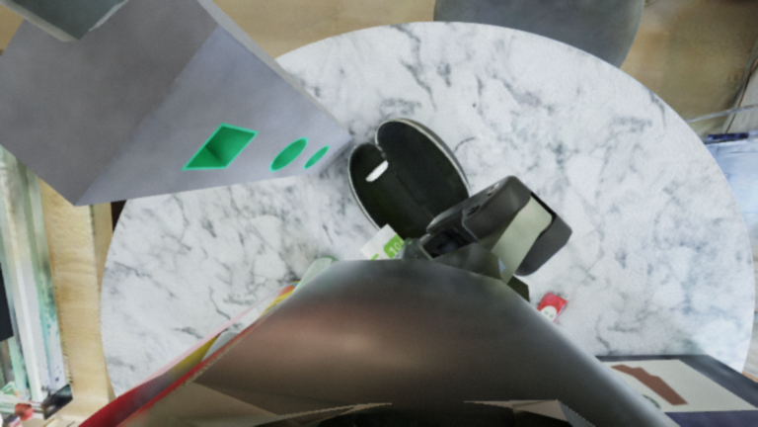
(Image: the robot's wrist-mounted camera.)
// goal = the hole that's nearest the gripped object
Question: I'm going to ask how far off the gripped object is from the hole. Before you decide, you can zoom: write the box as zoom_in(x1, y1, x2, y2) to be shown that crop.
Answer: zoom_in(210, 110, 390, 290)
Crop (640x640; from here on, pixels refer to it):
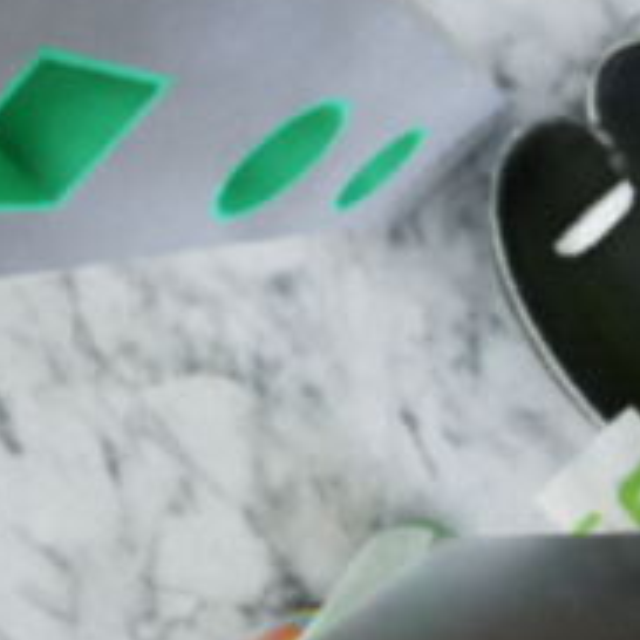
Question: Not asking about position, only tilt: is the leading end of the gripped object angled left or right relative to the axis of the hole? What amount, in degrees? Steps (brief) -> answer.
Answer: Leading end at (582,452)
10 mm back along its center line: (614,487)
If it were straight, that would be at (614,485)
The difference has a component of 0.4 px left
At about 4.75 px/mm, that's 0.4 / 4.75 = 0.1 mm
Its back end leans asin(0.1 / 10) = 1° that way, so its leading end points right
Answer: right, 1°
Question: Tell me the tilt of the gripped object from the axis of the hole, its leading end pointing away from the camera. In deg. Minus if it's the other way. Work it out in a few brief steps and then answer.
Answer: If it were straight, the gripped object would be seen about 102° from end-on
It's seen about 89° from end-on
Its back end leans 102 - 89 = 13° toward the camera, so its leading end points away from the camera
Answer: +13
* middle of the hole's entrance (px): (282,160)
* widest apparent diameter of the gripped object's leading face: 135 px
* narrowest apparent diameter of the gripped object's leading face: 3 px
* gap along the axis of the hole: 82.8 mm
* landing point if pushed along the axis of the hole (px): (296,153)
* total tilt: 13°
